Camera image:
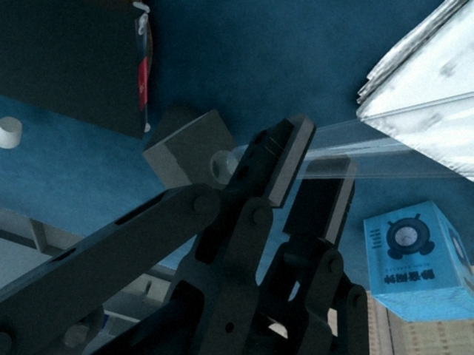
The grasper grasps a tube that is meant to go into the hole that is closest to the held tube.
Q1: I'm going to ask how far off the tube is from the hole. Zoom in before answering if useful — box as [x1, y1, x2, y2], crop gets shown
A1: [160, 120, 260, 220]
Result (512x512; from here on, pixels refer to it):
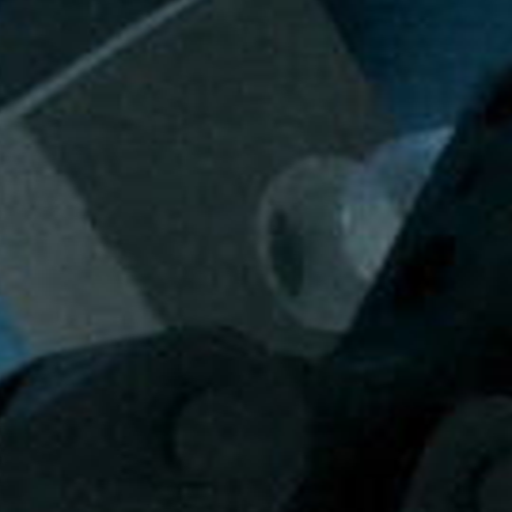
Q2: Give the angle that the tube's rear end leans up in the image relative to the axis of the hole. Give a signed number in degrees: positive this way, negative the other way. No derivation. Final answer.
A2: -2.5
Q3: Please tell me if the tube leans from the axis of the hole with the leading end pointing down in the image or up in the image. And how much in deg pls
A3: Up, 2.5°
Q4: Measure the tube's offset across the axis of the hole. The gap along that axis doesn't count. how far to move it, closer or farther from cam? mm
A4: farther, 3.0 mm
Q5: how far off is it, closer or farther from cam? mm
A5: closer, 3.0 mm
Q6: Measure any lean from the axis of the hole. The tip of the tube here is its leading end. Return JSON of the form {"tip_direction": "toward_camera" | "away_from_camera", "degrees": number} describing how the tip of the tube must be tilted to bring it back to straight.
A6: {"tip_direction": "toward_camera", "degrees": 10.0}
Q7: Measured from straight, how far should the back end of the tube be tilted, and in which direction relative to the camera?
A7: 10.0°, away from the camera
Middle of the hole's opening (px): [332, 242]
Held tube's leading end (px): [413, 221]
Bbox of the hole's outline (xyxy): [264, 163, 396, 321]
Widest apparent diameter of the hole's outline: 160 px
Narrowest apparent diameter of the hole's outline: 130 px
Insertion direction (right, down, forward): [-0.60, 0.09, 0.80]
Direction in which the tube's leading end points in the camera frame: [-0.46, 0.01, 0.89]
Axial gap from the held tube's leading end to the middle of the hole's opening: 21.4 mm
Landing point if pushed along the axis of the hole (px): [314, 243]
